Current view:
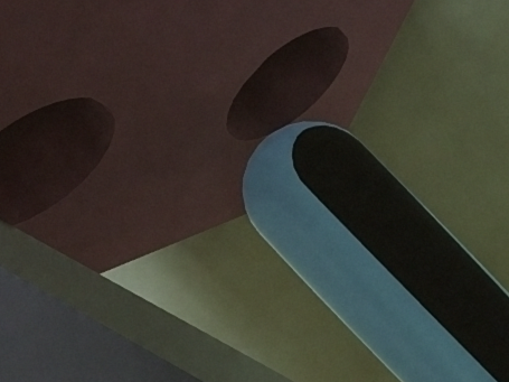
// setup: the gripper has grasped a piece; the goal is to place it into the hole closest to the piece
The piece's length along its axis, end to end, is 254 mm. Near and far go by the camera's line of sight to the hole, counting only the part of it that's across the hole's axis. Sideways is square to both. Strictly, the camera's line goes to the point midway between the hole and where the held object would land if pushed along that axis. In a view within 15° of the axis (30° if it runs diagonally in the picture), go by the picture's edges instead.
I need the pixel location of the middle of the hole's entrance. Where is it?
(289, 84)

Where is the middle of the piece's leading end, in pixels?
(266, 141)

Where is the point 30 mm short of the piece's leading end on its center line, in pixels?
(467, 354)

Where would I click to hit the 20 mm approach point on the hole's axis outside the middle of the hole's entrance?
(410, 206)

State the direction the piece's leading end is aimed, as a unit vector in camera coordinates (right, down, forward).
[-0.66, -0.69, 0.29]

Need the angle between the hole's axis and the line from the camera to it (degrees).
64°

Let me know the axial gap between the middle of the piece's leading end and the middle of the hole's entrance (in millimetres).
5.7 mm

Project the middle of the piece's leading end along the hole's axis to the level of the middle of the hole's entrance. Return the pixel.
(233, 106)

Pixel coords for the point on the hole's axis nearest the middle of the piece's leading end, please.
(322, 117)

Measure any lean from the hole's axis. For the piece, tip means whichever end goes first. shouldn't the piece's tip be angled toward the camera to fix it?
no

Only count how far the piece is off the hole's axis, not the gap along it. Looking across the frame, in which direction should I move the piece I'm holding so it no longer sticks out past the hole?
To the right.

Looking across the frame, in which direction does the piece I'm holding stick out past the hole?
To the left.

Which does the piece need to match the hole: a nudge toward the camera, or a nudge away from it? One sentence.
It needs a nudge away from the camera.

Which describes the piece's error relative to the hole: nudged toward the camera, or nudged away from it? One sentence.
It's nudged toward the camera.

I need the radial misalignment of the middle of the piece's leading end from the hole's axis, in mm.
8.3 mm
